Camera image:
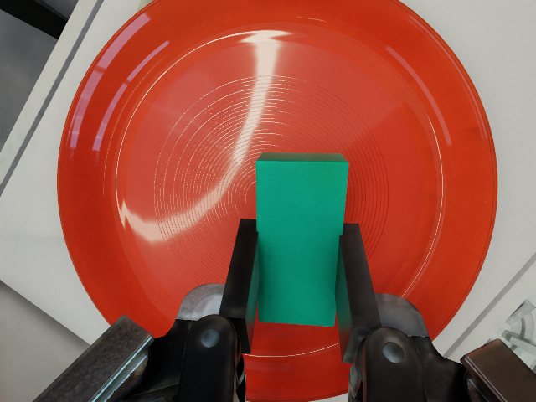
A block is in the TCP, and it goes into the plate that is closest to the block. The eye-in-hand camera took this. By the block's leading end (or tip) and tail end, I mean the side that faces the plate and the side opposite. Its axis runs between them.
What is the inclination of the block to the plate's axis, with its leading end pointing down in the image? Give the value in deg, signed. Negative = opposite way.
-13
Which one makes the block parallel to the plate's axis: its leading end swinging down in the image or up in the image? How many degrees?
Down, 13°
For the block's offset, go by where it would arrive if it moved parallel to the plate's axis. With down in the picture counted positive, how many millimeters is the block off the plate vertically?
9 mm
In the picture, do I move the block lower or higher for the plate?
Move it higher in the picture.
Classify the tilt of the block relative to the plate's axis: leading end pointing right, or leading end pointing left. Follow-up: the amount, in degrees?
0°
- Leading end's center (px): [298, 232]
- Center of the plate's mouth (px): [260, 204]
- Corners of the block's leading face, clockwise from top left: [260, 151], [342, 153], [330, 302], [262, 297]
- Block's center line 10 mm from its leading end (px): [298, 245]
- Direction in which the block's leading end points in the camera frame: [0.10, -0.33, 0.94]
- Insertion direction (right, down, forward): [0.09, -0.11, 0.99]
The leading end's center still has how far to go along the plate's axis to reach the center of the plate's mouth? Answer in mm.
Unclear from nearly end-on: roughly 7 to 21 mm. A side view would settle it.
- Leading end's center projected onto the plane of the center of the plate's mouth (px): [298, 226]
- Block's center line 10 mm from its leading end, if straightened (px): [298, 239]
